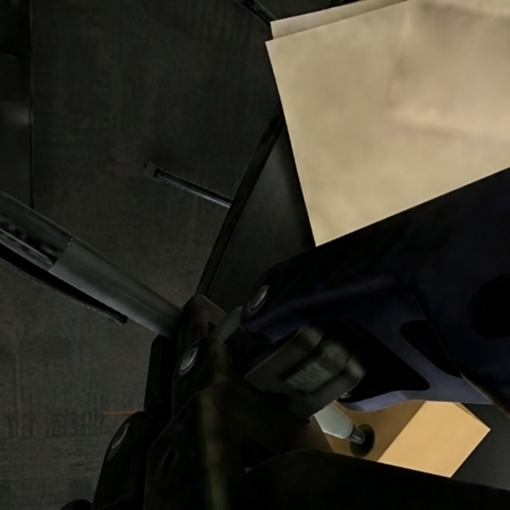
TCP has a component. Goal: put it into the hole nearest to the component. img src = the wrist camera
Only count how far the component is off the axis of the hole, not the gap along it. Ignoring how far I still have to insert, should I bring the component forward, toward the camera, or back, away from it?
I should bring it back.

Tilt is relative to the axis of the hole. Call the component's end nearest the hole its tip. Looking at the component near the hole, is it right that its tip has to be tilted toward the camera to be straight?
Yes

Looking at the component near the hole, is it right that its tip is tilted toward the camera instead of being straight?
No

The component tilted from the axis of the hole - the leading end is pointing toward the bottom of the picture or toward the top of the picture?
Down

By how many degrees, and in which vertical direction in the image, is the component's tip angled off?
1.6° down

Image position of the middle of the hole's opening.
(362, 440)

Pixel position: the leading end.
(361, 438)

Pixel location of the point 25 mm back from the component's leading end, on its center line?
(310, 407)

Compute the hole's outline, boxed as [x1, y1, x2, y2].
[351, 426, 373, 455]

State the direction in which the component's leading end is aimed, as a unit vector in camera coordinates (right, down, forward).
[0.73, 0.56, 0.39]

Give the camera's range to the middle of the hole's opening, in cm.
17.0 cm

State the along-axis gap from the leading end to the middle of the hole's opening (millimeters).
2.5 mm

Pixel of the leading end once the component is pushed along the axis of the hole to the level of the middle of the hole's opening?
(366, 441)
